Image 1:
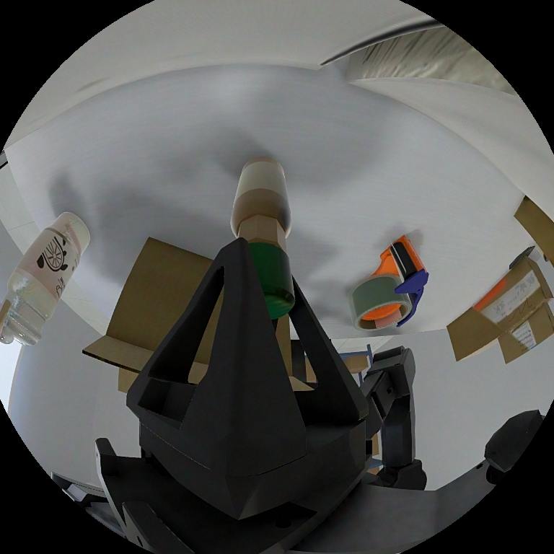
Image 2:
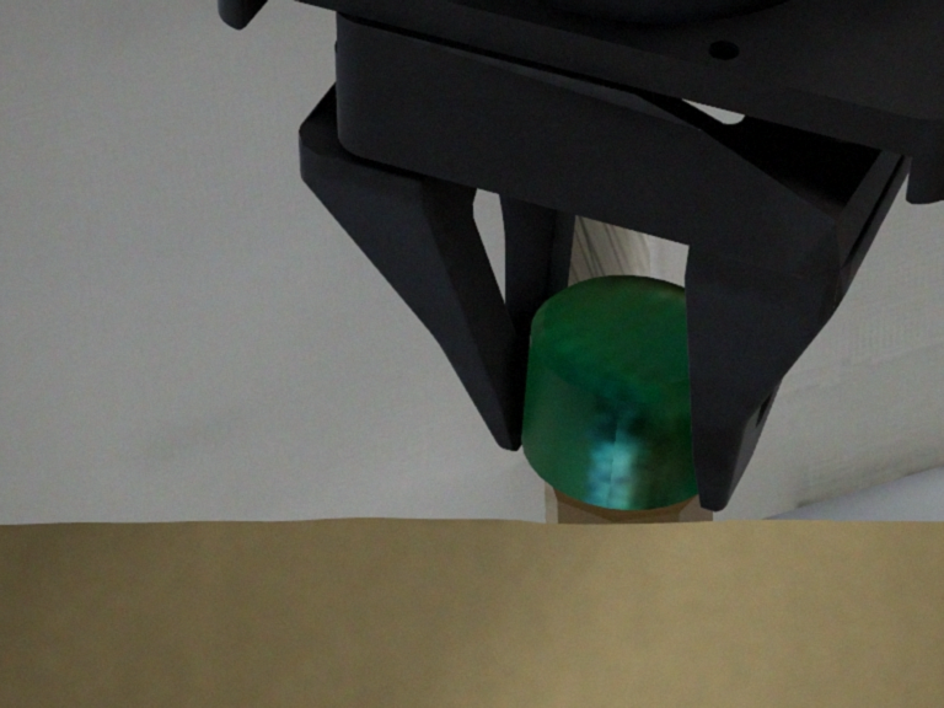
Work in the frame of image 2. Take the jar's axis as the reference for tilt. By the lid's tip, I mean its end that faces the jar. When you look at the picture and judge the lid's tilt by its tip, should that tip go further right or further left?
The tip should go further right.
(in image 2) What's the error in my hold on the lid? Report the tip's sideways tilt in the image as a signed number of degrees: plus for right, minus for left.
-5°
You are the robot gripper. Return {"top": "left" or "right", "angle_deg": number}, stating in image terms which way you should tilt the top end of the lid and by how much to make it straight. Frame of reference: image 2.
{"top": "left", "angle_deg": 5}
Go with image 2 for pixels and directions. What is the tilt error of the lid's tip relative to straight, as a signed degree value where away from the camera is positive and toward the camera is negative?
+2°
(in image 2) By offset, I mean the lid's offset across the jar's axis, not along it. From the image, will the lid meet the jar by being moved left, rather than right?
No
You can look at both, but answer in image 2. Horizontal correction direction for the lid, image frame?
right
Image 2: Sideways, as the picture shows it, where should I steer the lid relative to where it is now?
Further right
